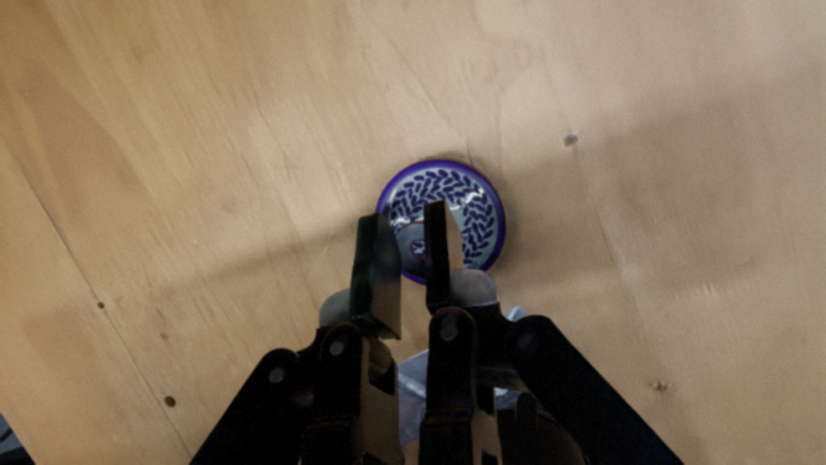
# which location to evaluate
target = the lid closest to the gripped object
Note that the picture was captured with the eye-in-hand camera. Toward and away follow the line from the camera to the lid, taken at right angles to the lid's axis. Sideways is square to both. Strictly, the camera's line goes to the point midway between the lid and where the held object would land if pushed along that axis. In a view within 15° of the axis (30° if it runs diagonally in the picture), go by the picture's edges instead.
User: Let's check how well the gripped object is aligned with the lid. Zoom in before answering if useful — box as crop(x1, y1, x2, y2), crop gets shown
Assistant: crop(240, 30, 530, 320)
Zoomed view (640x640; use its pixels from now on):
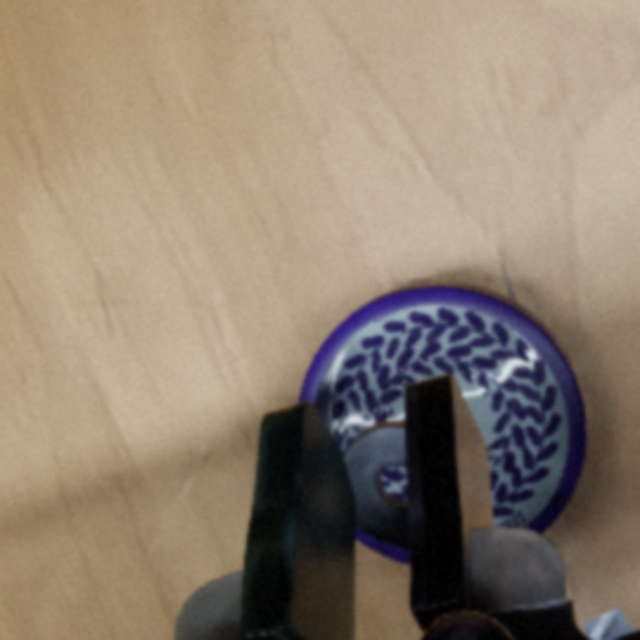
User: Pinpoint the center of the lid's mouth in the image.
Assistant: (437,434)
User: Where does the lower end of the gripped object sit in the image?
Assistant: (402,480)
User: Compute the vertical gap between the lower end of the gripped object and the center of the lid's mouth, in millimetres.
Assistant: 61.3
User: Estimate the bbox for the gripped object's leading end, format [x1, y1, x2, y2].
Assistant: [340, 420, 465, 538]
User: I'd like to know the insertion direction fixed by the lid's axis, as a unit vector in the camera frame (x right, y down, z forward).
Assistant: [0.19, -0.27, 0.94]
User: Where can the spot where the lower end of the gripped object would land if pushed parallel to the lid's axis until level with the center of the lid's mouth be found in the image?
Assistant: (448,396)
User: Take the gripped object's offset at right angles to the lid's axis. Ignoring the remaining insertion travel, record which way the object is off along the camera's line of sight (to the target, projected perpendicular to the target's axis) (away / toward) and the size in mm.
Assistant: Toward, 9.1 mm
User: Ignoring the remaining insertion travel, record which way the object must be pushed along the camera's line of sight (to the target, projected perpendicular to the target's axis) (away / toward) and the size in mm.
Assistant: Away, 9.1 mm
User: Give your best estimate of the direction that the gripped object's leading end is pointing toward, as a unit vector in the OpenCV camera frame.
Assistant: [0.20, -0.33, 0.92]
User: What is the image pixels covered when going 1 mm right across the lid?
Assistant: 4.5
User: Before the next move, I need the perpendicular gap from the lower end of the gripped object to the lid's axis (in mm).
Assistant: 9.2
